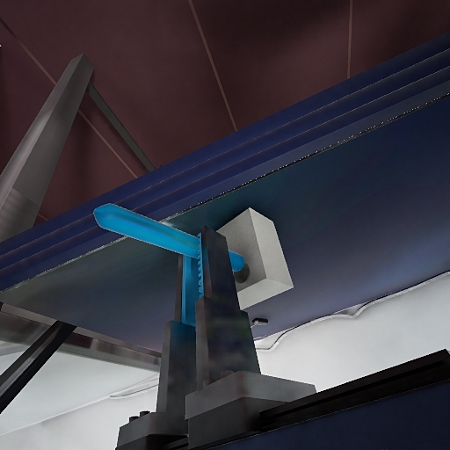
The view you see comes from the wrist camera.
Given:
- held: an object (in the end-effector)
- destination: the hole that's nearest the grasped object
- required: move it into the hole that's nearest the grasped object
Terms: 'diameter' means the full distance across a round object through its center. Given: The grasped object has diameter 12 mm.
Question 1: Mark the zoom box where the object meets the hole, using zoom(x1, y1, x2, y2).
zoom(180, 220, 280, 320)
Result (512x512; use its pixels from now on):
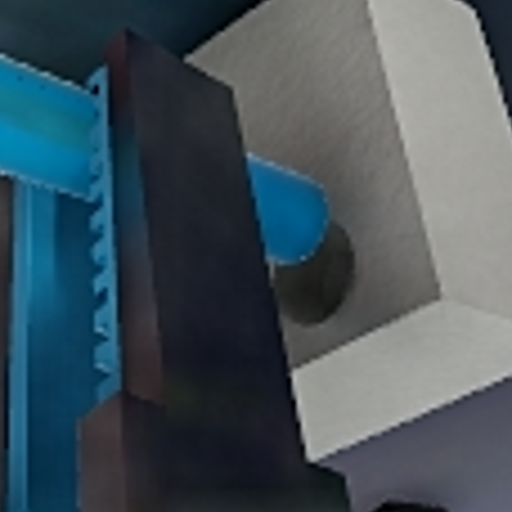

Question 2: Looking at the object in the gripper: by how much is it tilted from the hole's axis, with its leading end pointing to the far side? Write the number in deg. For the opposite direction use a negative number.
0

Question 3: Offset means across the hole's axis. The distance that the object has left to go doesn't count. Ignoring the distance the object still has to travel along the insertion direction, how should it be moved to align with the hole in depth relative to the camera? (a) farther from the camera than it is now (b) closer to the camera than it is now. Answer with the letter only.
b
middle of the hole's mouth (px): (312, 271)
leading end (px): (295, 221)
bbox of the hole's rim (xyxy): [272, 217, 354, 326]
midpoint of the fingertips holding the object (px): (113, 123)
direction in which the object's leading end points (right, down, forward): [0.70, 0.34, 0.63]
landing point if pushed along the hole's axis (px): (303, 223)
